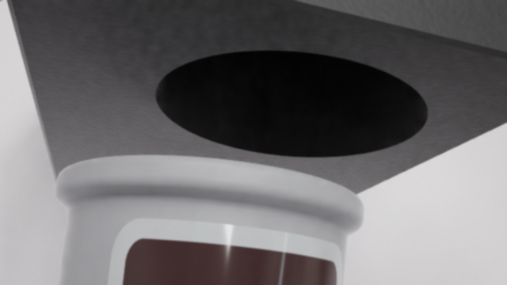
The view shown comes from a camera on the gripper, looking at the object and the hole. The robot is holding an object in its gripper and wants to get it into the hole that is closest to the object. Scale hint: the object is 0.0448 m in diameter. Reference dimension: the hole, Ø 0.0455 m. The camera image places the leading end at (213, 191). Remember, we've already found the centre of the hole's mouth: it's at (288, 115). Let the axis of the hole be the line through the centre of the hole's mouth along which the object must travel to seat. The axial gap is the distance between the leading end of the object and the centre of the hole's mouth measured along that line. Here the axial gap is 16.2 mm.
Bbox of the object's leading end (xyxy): [59, 151, 364, 217]

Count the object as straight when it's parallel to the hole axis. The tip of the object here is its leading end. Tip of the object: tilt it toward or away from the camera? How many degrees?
Away, 3°

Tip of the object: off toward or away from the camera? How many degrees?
Toward, 3°
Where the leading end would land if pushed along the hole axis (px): (225, 93)

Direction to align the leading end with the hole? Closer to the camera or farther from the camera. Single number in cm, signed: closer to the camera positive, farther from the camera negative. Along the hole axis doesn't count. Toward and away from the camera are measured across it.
-0.65

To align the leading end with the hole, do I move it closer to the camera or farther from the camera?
Farther
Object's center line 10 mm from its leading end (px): (205, 259)
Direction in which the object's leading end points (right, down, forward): [0.09, -0.96, 0.27]
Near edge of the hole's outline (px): (304, 52)

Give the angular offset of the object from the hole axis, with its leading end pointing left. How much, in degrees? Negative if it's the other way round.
1

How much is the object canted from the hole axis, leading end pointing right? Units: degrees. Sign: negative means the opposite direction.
-1
